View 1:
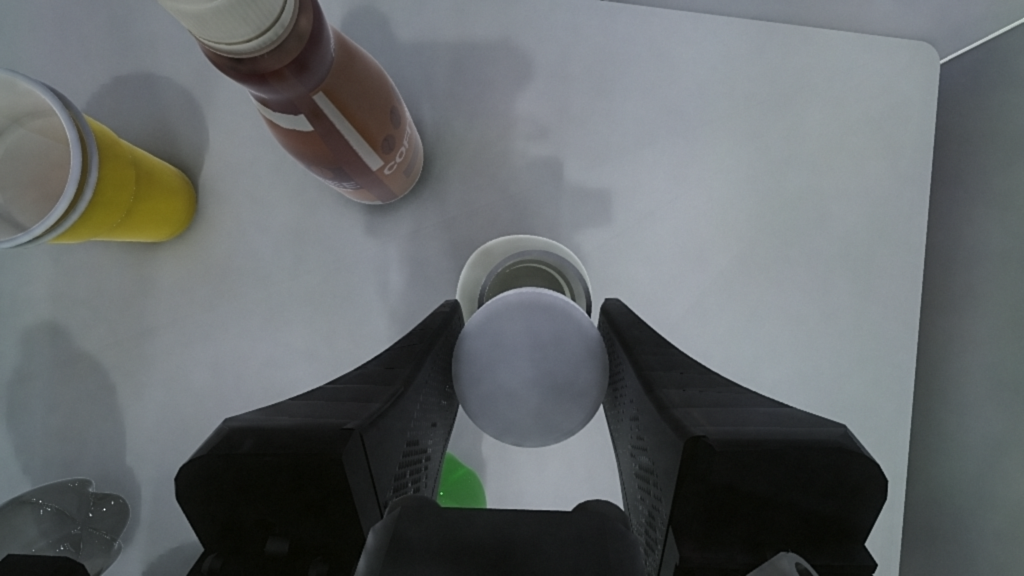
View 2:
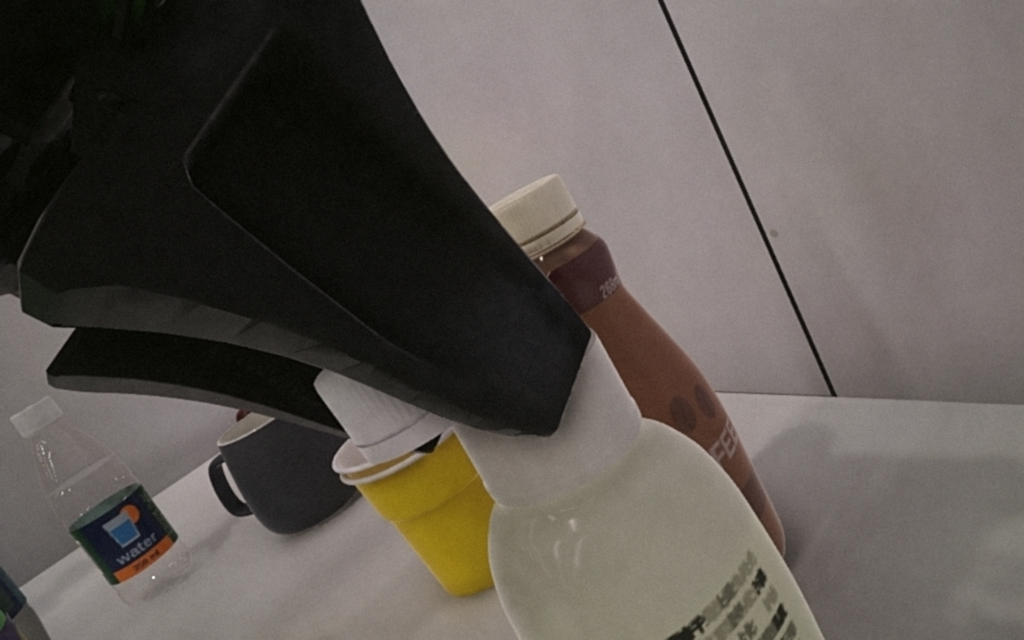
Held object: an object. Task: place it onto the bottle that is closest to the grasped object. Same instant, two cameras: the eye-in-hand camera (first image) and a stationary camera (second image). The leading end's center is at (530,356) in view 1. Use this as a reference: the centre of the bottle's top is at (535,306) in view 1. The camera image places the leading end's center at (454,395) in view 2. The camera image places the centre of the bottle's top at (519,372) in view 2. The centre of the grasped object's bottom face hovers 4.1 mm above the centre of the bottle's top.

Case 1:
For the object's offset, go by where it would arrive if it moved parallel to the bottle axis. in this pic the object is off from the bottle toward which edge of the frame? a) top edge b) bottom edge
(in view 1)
b
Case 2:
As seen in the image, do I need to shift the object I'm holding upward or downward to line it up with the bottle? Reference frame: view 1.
upward
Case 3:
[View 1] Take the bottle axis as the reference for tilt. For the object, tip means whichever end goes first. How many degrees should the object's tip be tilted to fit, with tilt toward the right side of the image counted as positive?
-6°
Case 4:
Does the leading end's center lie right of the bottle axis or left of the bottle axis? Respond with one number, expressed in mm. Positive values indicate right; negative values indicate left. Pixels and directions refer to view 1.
-2
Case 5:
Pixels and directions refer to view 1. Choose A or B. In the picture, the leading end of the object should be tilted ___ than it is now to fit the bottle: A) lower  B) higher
A
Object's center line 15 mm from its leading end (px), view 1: (529,369)
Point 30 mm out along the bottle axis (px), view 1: (549,312)
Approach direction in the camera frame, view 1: [-0.05, 0.01, 1.00]
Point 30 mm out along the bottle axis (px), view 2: (442,237)
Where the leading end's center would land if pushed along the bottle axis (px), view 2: (465,413)
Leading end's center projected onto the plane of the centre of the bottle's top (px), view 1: (529,354)
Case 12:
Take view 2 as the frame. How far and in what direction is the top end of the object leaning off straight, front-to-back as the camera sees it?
4° away from the camera
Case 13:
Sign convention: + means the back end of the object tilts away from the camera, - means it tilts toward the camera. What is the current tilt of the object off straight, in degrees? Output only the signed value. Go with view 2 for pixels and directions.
+4
